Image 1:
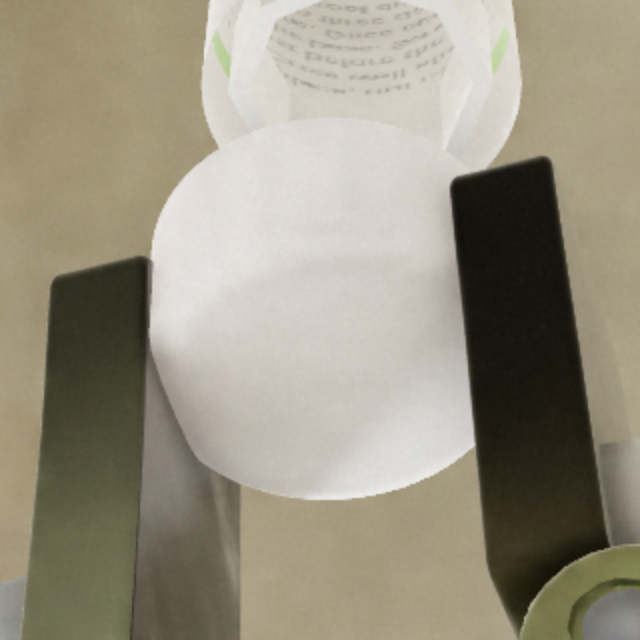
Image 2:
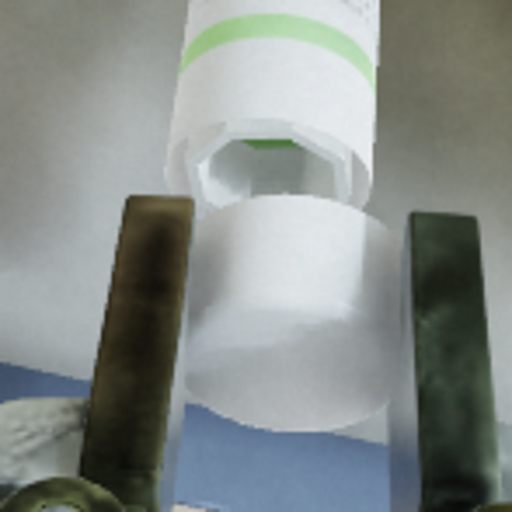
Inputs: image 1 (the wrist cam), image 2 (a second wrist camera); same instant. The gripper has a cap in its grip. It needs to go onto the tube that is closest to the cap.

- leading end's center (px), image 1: [327, 255]
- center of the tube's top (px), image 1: [361, 88]
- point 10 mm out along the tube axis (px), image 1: [360, 154]
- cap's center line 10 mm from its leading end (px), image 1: [330, 343]
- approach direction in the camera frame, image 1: [-0.01, -0.52, 0.85]
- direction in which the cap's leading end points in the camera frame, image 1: [-0.05, -0.59, 0.80]
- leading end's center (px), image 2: [295, 268]
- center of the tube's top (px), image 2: [267, 181]
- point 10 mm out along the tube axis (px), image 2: [262, 252]
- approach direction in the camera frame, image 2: [0.07, -0.80, 0.60]
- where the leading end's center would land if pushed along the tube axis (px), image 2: [302, 159]
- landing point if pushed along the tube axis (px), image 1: [331, 152]

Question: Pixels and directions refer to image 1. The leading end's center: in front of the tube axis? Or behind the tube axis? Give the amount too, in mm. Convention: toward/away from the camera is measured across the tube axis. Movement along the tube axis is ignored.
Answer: behind, 6 mm

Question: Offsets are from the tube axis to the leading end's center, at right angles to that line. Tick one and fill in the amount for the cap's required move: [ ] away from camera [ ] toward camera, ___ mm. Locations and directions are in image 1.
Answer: Toward camera, 6 mm

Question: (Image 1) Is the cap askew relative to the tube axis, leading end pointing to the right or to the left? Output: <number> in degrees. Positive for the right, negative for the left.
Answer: -2

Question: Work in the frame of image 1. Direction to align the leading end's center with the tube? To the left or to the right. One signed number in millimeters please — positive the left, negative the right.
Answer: -2

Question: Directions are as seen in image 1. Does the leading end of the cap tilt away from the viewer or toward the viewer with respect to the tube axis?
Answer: toward

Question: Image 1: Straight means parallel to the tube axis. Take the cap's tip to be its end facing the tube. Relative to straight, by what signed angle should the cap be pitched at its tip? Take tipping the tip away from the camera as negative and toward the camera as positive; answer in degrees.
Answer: -5°

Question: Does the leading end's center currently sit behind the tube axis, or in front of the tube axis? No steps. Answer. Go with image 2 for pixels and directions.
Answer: in front

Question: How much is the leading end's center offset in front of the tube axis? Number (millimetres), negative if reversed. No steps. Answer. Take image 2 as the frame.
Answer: 5
